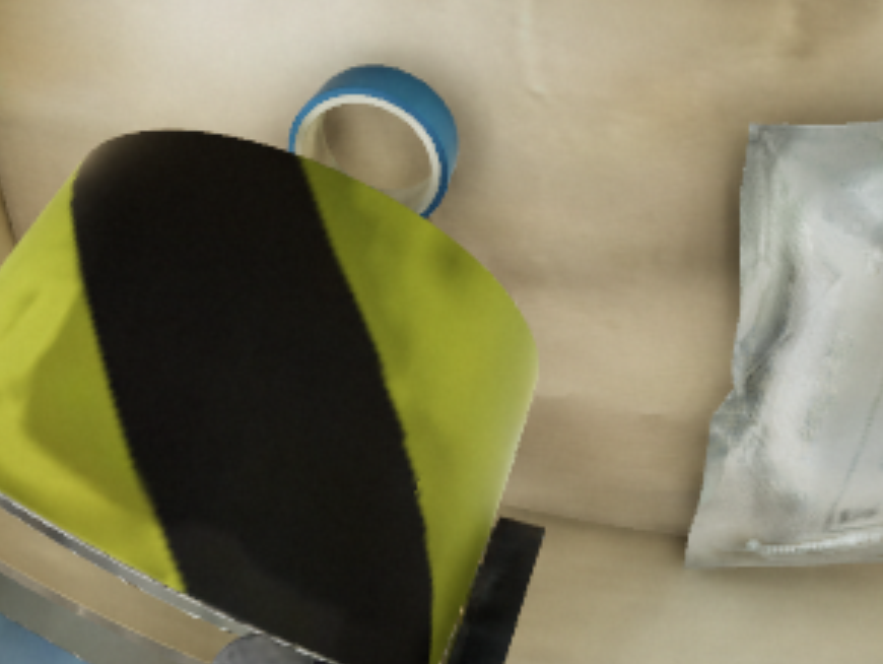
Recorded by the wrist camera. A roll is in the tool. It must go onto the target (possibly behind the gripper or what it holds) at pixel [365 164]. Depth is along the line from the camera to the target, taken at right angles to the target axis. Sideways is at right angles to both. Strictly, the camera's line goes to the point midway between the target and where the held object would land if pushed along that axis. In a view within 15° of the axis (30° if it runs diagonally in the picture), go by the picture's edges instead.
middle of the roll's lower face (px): (289, 310)
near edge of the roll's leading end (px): (377, 186)
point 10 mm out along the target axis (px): (349, 190)
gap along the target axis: 37.2 mm
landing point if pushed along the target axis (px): (358, 195)

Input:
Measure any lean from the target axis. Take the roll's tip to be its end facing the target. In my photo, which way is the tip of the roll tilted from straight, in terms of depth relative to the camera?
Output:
Toward the camera

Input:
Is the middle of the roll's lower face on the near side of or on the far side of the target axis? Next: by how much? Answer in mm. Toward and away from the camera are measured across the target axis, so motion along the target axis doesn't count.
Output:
far side, 7.9 mm

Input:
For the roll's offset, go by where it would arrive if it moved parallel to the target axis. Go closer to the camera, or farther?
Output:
Closer.
